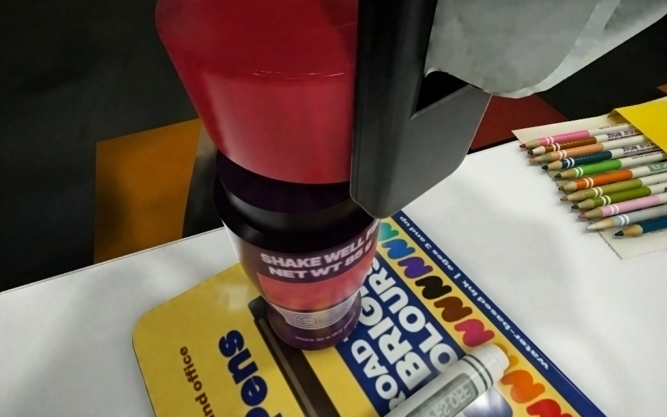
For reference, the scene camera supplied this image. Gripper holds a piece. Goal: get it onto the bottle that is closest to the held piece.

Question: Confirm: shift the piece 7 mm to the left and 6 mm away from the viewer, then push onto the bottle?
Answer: Not yet. Tilt the piece's top 4 degrees to the right and 3 degrees away from the viewer, pivoting on its lower end. Then make that move, and guide it straight on.
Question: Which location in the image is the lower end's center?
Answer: [325, 87]
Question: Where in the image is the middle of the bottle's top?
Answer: [297, 148]
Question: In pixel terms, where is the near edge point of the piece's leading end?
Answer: [336, 184]
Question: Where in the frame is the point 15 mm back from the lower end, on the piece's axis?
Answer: [317, 10]
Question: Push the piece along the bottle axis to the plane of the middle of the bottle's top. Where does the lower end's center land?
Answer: [326, 163]
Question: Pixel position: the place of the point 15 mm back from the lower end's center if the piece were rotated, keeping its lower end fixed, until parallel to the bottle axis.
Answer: [323, 7]
